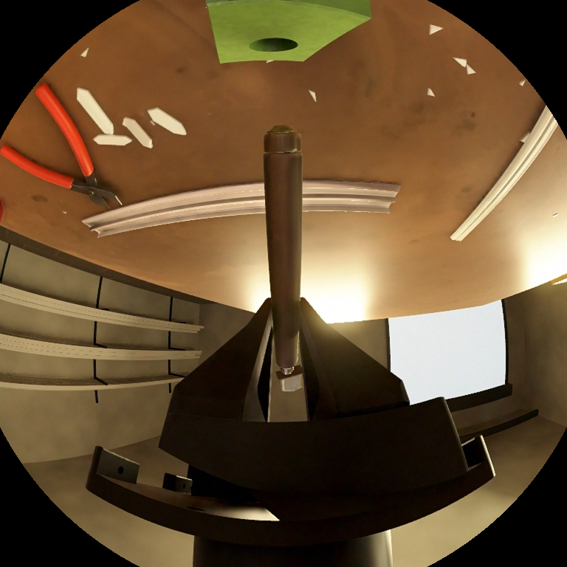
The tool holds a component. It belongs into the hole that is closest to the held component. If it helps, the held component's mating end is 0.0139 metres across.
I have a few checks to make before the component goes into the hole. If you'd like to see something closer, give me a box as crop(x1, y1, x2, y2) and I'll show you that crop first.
crop(140, 0, 410, 270)
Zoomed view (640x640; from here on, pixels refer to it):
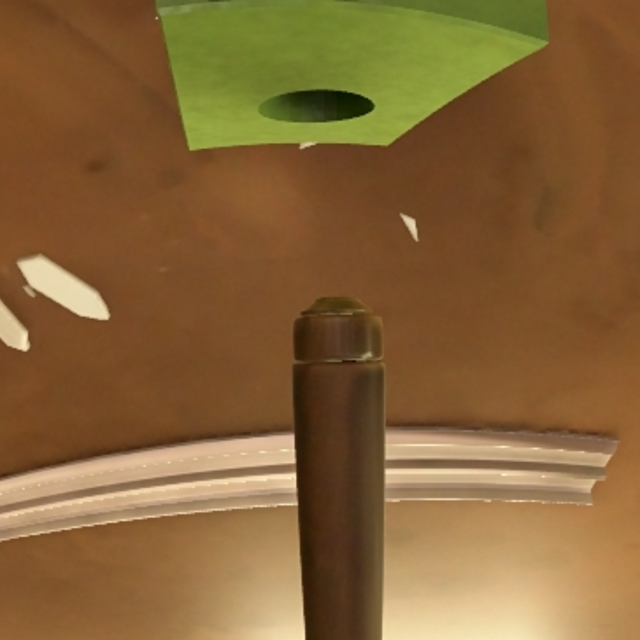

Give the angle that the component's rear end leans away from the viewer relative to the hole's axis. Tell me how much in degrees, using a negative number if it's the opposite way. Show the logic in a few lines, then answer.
Leading end at [336, 297]
50 mm back along its center line: [342, 591]
If it were straight, that would be at [342, 576]
The difference has a component of 16.5 px toward the viewer
At about 2.93 px/mm, that's 16.5 / 2.93 = 5.6 mm
Its rear end leans asin(5.6 / 50) = 6° that way, so its leading end points away from the viewer
Answer: -6

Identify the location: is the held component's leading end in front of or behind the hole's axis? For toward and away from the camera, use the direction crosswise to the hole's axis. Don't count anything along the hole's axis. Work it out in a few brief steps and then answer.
Leading end at [336, 297], hole at [316, 107]
Gap along the axis ≈ 30.4 mm
Pushed straight in, it lands at [332, 114]
Its miss has a component of 7.6 px away from the viewer
Scale that way ≈ 2.02 px/mm
Offset = 7.6 / 2.02 = 3.8 mm
Answer: behind
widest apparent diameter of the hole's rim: 117 px
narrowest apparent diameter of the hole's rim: 33 px
